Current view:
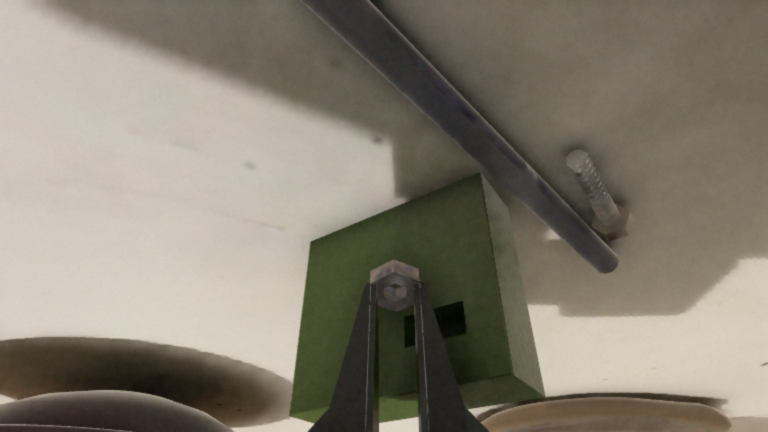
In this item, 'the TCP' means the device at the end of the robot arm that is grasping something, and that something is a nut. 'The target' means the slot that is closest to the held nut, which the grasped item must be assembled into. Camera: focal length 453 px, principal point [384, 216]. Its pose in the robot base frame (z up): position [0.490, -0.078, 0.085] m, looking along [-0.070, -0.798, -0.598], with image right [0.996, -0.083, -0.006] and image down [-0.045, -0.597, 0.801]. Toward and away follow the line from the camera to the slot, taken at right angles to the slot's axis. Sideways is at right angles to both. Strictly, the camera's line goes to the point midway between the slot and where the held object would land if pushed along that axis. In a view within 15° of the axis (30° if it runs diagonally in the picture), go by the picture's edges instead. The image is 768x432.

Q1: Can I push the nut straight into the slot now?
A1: Not yet. Swing the nut's tail end 10° down in the image and 11° closer to the camera, pivoting on its leading end. Twist it 10° clockwise, as seen from its tail end. Shift the nut 3 mm closer to the camera. Then push it straight in.
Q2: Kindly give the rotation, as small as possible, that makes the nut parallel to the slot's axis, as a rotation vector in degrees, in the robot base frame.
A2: [12, 7, -1]
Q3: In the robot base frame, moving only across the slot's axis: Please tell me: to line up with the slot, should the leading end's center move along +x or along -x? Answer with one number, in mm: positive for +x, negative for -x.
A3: 1
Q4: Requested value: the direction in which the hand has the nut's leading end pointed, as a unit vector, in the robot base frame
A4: [0.49, -0.83, 0.25]
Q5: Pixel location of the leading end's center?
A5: [408, 300]
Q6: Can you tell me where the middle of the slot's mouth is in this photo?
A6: [433, 324]
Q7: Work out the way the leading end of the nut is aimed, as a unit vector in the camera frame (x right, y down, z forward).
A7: [0.56, 0.67, 0.48]
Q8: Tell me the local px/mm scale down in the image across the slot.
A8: 4.2
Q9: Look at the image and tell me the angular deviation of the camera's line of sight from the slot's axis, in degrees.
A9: 36
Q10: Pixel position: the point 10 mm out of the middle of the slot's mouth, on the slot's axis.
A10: [411, 309]
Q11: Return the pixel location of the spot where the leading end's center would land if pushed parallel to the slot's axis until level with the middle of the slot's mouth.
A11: [429, 315]
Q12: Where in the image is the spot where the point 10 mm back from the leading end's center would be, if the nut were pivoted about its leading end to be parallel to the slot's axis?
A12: [383, 282]
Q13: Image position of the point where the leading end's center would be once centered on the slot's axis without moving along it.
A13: [412, 309]
